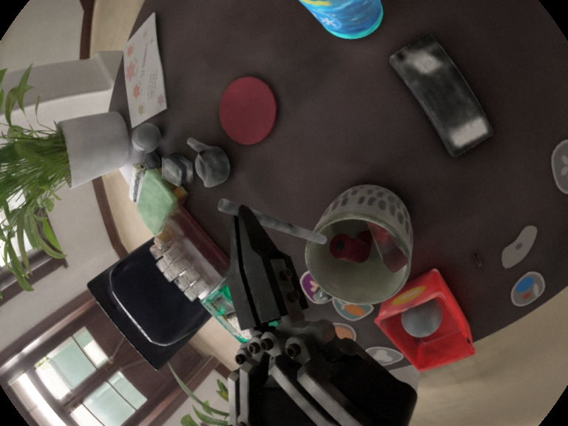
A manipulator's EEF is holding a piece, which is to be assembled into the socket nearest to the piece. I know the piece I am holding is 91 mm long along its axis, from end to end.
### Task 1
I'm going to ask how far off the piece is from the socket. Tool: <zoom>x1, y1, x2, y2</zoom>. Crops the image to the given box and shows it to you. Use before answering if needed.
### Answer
<zoom>290, 200, 390, 300</zoom>
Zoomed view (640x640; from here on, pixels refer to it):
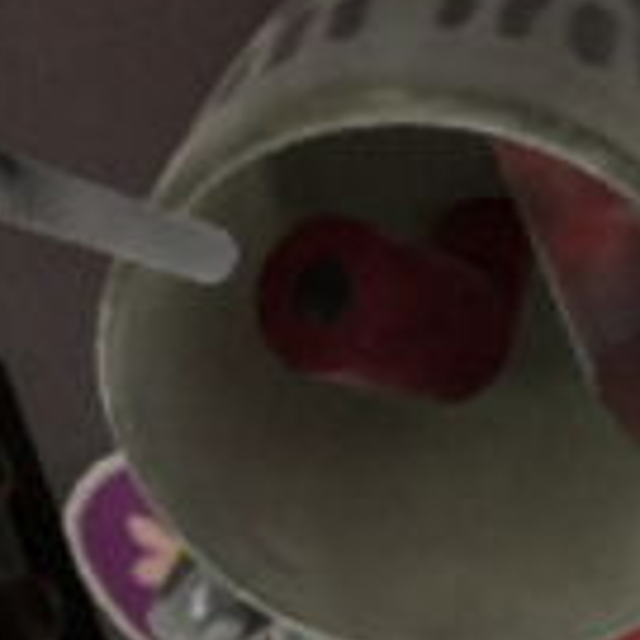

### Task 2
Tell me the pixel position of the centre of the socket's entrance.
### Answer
(321, 292)

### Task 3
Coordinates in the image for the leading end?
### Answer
(217, 257)

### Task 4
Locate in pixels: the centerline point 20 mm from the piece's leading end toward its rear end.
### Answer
(116, 223)

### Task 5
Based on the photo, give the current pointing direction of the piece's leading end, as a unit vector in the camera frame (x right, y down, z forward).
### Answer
[0.68, 0.28, 0.67]

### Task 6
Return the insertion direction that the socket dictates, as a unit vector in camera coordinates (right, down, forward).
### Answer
[0.69, 0.28, 0.67]

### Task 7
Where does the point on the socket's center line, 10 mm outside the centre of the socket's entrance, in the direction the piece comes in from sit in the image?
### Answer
(286, 281)

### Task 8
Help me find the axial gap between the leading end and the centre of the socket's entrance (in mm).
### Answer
40.2

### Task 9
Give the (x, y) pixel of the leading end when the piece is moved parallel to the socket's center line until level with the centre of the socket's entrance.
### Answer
(375, 309)

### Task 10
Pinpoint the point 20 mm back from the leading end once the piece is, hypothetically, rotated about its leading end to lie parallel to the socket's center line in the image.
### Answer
(114, 223)

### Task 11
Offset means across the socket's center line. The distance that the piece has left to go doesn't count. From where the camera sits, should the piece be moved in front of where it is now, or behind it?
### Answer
behind
